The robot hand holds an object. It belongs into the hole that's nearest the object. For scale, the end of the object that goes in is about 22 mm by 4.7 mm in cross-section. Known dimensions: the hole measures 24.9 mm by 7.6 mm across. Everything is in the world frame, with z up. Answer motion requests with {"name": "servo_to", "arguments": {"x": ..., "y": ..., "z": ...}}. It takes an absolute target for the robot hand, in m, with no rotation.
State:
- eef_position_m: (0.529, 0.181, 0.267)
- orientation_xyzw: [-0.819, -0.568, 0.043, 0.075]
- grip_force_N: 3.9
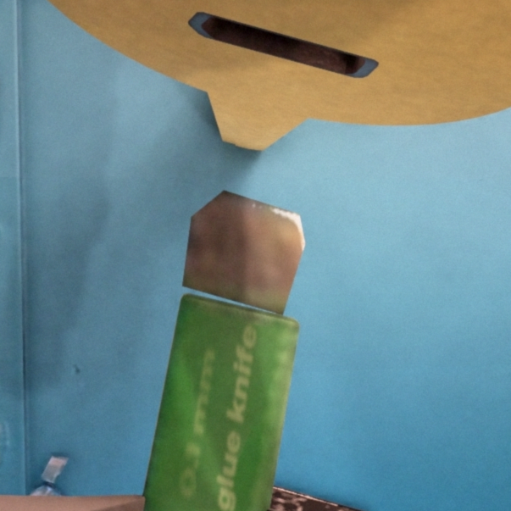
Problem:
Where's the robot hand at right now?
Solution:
(0.529, 0.181, 0.267)

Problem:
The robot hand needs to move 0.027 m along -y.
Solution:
{"name": "servo_to", "arguments": {"x": 0.529, "y": 0.154, "z": 0.267}}
